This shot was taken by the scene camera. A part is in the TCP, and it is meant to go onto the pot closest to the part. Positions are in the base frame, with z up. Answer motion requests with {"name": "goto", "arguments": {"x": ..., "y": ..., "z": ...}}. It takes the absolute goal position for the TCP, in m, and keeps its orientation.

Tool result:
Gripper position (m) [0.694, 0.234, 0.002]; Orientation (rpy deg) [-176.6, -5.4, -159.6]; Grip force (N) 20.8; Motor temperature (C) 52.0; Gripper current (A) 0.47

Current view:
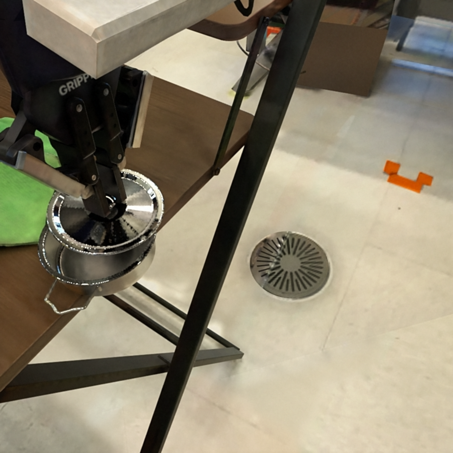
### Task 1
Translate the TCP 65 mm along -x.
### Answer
{"name": "goto", "arguments": {"x": 0.629, "y": 0.234, "z": 0.002}}
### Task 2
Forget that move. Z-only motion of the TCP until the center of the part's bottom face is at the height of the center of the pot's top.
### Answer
{"name": "goto", "arguments": {"x": 0.694, "y": 0.234, "z": -0.003}}
